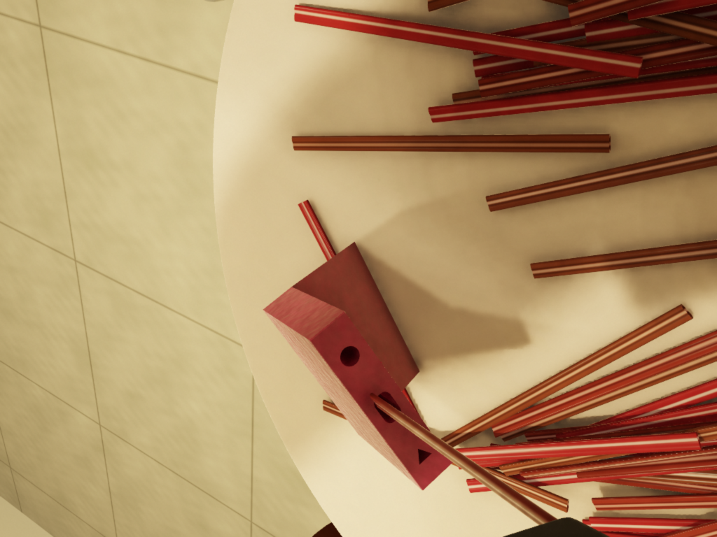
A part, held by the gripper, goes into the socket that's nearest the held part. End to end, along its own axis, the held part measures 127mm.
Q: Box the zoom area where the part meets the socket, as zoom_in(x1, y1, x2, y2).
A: zoom_in(330, 350, 440, 460)
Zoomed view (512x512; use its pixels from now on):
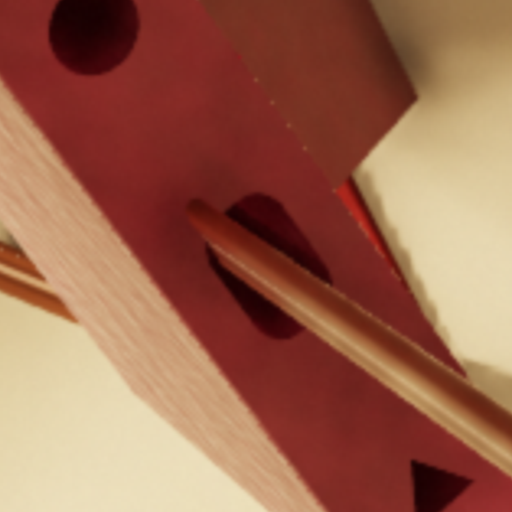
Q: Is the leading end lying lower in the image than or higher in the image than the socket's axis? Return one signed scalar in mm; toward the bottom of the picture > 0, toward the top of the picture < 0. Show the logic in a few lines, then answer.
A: Leading end at (216, 235), socket at (269, 266)
Gap along the axis ≈ 1.0 mm
Pushed straight in, it lands at (210, 230)
Its miss has a component of 43.6 px toward the top of the picture
Scale that way ≈ 14.47 px/mm
Offset = 43.6 / 14.47 = 3.0 mm
So: -3.0
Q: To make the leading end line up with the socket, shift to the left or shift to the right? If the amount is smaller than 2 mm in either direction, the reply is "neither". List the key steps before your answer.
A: Leading end at (216, 235), socket at (269, 266)
Gap along the axis ≈ 1.0 mm
Pushed straight in, it lands at (210, 230)
Its miss has a component of 59.9 px to the left
Scale that way ≈ 13.75 px/mm
Offset = 59.9 / 13.75 = 4.4 mm
So: right
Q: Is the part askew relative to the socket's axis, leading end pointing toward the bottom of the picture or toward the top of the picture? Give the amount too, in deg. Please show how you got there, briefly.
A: Leading end at (216, 235)
30 mm back along its center line: (380, 351)
If it were straight, that would be at (422, 381)
The difference has a component of 35.5 px toward the top of the picture
At about 16.72 px/mm, that's 35.5 / 16.72 = 2.1 mm
Its tail end leans asin(2.1 / 30) = 4° that way, so its leading end points toward the bottom of the picture
So: down, 4°
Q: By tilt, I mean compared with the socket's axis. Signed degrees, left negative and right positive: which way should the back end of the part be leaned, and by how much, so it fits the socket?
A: +5°
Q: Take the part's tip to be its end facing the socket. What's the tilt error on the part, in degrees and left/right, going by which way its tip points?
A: 5° right
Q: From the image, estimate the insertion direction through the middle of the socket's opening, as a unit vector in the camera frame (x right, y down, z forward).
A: [-0.37, -0.11, 0.92]
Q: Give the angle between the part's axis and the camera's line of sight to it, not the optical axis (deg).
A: 22°
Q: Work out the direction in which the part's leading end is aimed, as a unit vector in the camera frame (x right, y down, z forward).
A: [-0.29, -0.04, 0.96]
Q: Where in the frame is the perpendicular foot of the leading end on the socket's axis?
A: (275, 271)
